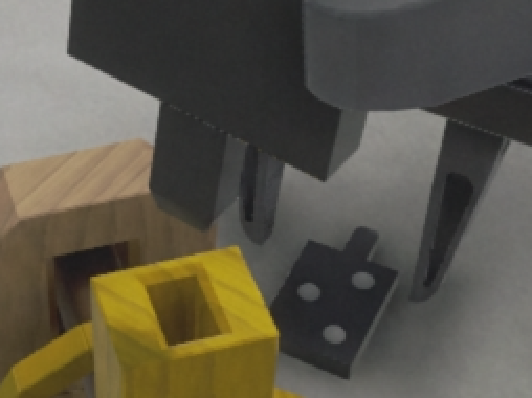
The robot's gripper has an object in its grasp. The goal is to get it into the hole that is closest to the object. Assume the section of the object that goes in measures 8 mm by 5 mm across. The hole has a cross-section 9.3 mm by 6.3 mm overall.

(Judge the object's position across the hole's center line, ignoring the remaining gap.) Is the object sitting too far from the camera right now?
No

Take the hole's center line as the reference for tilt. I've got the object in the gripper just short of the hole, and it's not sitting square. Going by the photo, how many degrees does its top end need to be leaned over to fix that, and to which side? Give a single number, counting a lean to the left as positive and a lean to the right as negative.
6.3°

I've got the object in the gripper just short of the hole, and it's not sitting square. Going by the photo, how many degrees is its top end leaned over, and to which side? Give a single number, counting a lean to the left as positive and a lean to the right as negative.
-6.3°

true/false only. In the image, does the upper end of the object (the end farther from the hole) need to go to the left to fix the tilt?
true

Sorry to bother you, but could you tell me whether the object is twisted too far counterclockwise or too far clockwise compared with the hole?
Counterclockwise

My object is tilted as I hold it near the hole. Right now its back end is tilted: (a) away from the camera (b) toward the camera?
a
